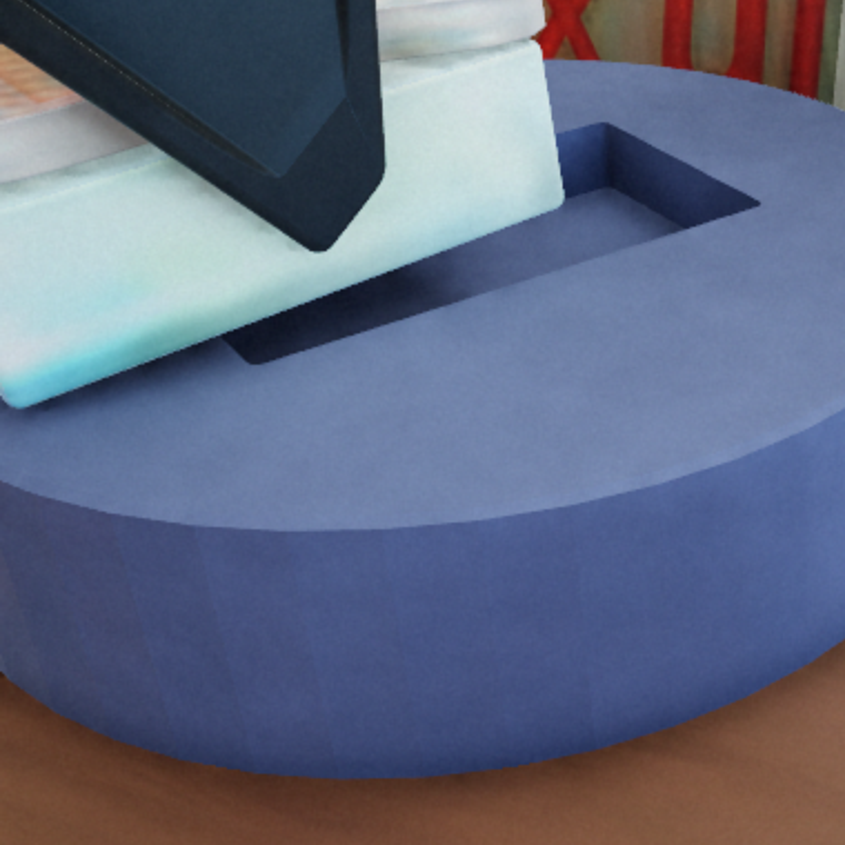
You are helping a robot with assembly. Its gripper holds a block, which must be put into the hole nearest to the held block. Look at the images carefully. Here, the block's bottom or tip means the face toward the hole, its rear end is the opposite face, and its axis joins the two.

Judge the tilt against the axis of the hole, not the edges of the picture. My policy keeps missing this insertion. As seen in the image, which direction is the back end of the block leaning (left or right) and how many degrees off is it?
Left, 4 degrees
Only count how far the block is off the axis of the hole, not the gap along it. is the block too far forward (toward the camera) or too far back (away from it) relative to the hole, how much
too far forward, 6 mm
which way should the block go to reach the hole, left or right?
right
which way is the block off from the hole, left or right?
left
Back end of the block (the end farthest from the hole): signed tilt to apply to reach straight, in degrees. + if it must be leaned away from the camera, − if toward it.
2°
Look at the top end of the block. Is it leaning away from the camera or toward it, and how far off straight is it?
Toward the camera, 2 degrees
